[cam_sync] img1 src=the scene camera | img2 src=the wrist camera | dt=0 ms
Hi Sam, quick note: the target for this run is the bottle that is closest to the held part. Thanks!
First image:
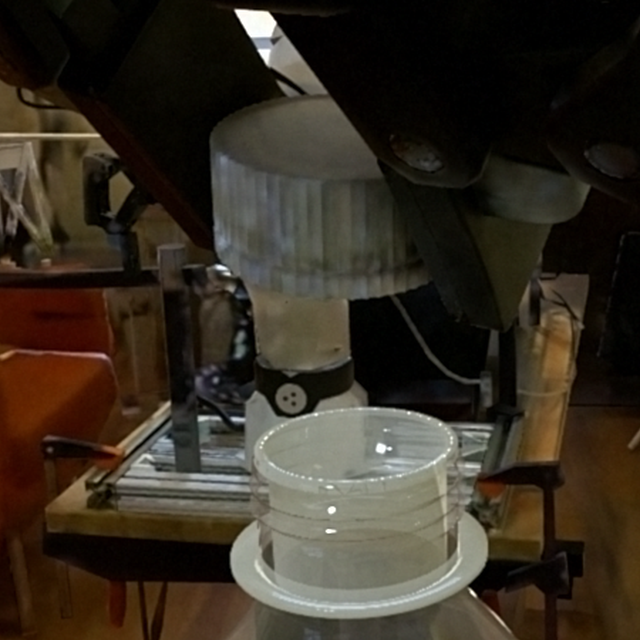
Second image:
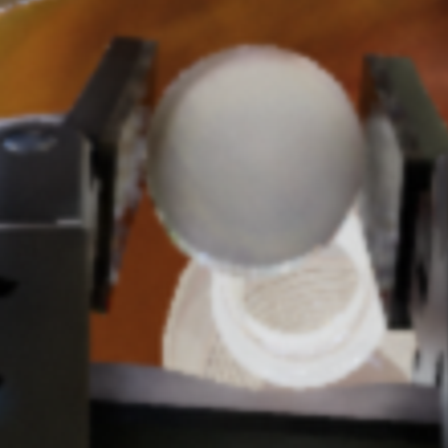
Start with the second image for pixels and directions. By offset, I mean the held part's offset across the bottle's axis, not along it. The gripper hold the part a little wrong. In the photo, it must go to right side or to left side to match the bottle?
Right side
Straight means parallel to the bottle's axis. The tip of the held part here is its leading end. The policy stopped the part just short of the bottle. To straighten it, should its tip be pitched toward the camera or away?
Its tip should be pitched toward the camera.
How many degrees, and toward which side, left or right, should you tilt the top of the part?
4 degrees, left
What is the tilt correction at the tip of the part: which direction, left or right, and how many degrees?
Right, 4°
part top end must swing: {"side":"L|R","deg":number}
{"side":"L","deg":4}
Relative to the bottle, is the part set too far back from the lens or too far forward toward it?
Too far back from the lens, 6.7 mm.
